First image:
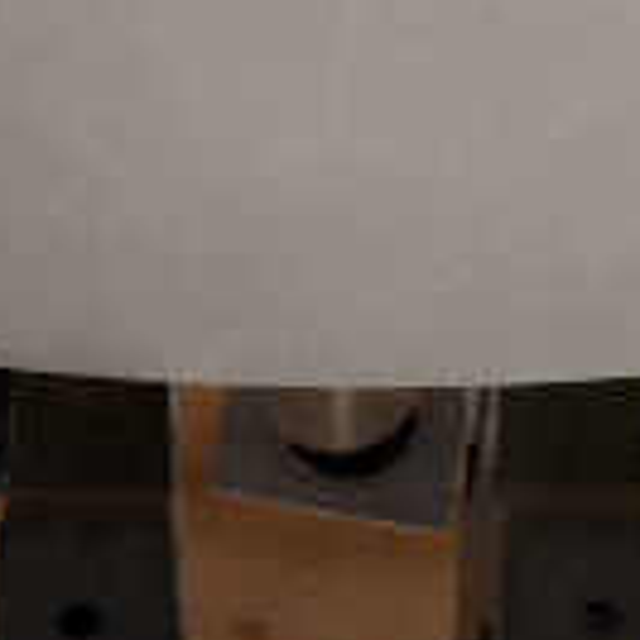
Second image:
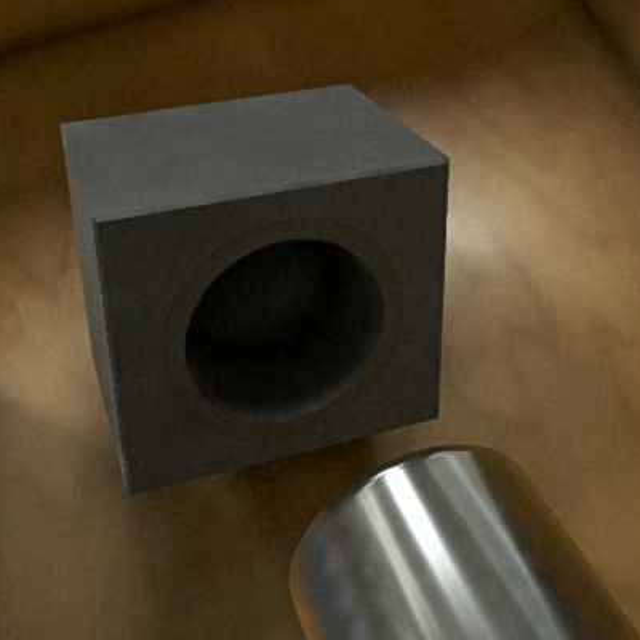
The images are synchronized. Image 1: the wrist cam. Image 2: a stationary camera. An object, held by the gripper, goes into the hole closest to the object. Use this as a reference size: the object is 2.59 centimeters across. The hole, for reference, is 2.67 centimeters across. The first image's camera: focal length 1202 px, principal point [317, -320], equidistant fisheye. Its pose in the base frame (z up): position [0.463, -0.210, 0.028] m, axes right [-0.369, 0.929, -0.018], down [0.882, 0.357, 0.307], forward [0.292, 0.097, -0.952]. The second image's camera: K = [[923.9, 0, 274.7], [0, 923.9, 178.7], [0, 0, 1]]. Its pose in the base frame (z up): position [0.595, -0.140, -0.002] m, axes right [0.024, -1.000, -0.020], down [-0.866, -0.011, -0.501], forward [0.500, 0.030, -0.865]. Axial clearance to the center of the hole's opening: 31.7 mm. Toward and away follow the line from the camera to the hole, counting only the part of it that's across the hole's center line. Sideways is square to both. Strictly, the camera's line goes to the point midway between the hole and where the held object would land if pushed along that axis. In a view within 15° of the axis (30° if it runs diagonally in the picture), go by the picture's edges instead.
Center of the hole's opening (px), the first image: [346, 411]
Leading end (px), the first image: [336, 380]
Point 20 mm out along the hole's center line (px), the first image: [343, 407]
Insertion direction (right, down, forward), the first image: [0.05, 0.61, 0.79]
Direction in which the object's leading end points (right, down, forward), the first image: [0.03, 0.74, 0.67]
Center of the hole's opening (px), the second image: [287, 334]
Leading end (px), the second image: [406, 529]
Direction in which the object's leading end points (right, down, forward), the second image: [-0.33, -0.52, 0.79]
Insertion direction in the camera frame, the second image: [-0.31, -0.37, 0.88]
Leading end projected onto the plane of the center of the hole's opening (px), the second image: [299, 357]
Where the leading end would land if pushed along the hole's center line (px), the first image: [342, 391]
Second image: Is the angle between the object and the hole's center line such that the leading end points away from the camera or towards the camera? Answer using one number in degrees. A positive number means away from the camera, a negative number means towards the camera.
-10
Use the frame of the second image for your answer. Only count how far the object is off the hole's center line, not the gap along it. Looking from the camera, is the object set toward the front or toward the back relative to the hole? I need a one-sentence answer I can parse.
It is set toward the back.
